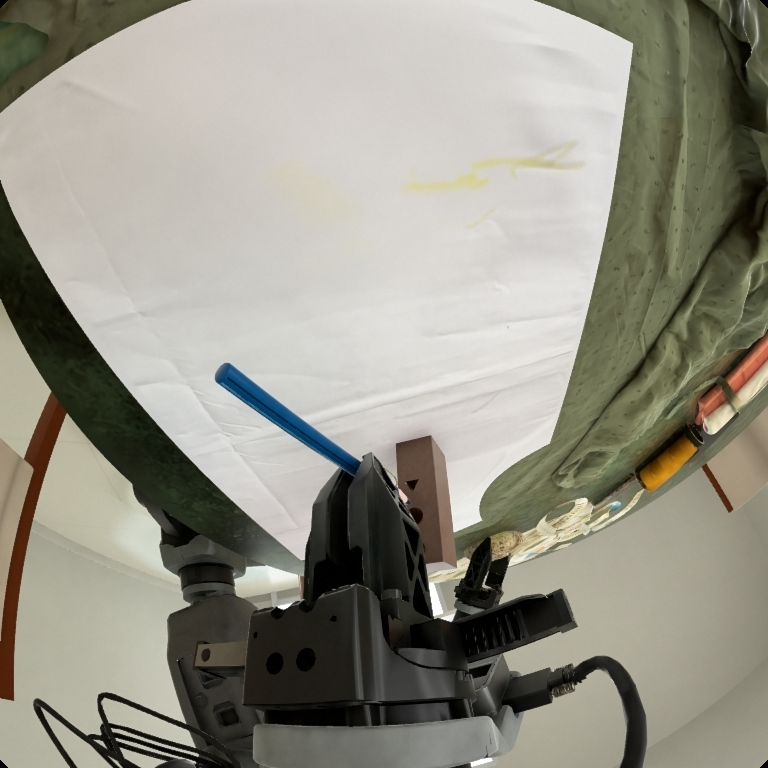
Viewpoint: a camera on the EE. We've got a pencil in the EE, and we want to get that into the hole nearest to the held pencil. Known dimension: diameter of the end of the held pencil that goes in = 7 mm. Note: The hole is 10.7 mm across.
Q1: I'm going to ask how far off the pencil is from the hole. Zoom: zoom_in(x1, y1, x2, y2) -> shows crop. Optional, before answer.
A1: zoom_in(360, 450, 460, 550)
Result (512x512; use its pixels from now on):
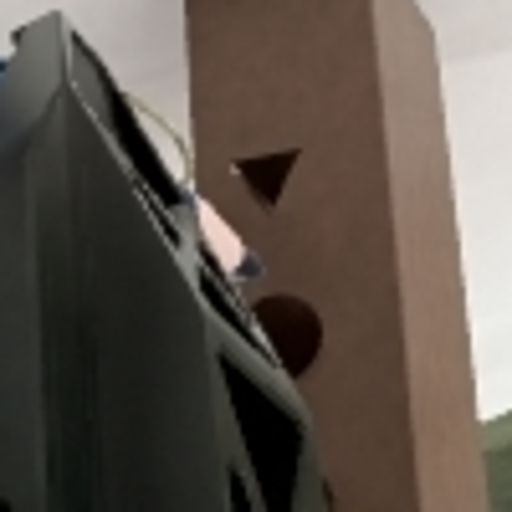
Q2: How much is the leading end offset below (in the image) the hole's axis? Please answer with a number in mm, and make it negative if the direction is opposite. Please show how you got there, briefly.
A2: Leading end at (256, 273), hole at (277, 338)
Gap along the axis ≈ 14.3 mm
Pushed straight in, it lands at (298, 308)
Its miss has a component of 26.6 px up in the image
Scale that way ≈ 8.33 px/mm
Offset = 26.6 / 8.33 = 3.2 mm
Answer: -3.2
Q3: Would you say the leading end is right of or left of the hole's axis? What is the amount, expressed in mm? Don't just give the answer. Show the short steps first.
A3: Leading end at (256, 273), hole at (277, 338)
Gap along the axis ≈ 14.3 mm
Pushed straight in, it lands at (298, 308)
Its miss has a component of 22.5 px right
Scale that way ≈ 8.47 px/mm
Offset = 22.5 / 8.47 = 2.7 mm
Answer: 2.7 mm right
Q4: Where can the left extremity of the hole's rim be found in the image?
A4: (232, 344)
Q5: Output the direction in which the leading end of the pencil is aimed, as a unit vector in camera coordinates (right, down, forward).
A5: [0.46, 0.52, 0.72]
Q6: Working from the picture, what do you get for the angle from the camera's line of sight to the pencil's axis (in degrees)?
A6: 29
